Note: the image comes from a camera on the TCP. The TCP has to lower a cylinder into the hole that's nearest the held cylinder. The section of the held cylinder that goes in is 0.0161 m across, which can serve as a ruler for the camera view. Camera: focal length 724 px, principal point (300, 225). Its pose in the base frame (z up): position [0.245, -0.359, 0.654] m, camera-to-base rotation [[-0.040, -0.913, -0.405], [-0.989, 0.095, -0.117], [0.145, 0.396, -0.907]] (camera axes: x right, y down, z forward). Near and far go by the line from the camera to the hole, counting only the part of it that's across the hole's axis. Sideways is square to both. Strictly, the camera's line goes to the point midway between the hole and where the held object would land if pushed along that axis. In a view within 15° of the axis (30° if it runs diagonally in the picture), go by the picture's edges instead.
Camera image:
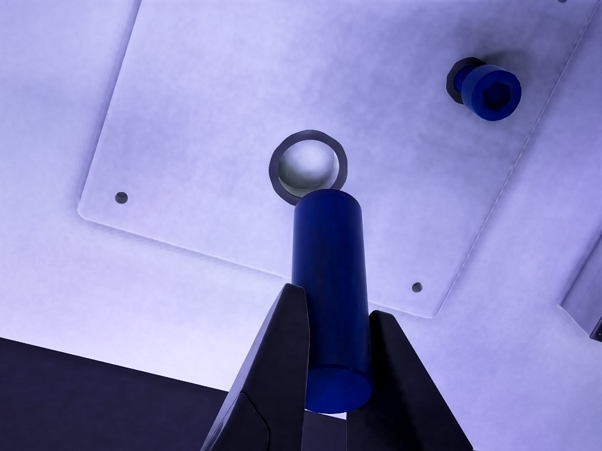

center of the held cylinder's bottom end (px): (327, 213)
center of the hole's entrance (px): (308, 170)
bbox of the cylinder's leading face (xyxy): [293, 187, 361, 237]
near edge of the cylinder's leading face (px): (313, 189)
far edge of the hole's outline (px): (321, 196)
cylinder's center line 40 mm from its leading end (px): (330, 350)
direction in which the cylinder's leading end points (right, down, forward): [0.01, -0.69, 0.73]
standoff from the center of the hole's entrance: 29.8 mm
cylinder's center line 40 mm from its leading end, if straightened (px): (366, 295)
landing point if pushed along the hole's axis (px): (308, 171)
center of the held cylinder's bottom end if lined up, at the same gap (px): (328, 211)
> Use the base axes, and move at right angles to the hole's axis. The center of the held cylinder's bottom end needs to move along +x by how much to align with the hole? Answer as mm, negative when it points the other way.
0.5
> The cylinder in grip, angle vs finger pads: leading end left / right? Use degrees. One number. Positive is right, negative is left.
0.3
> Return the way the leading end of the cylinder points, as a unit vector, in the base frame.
[0.33, -0.16, -0.93]
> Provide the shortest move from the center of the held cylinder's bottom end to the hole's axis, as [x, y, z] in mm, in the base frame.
[0.5, -0.2, 0.0]
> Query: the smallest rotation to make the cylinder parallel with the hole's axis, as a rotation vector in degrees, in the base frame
[10, 19, 0]
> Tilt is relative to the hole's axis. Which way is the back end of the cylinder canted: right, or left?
It's canted left.
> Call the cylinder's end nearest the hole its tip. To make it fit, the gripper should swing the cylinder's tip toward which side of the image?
Left
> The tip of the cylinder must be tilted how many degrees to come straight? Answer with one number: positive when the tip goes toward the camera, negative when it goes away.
-14.8°
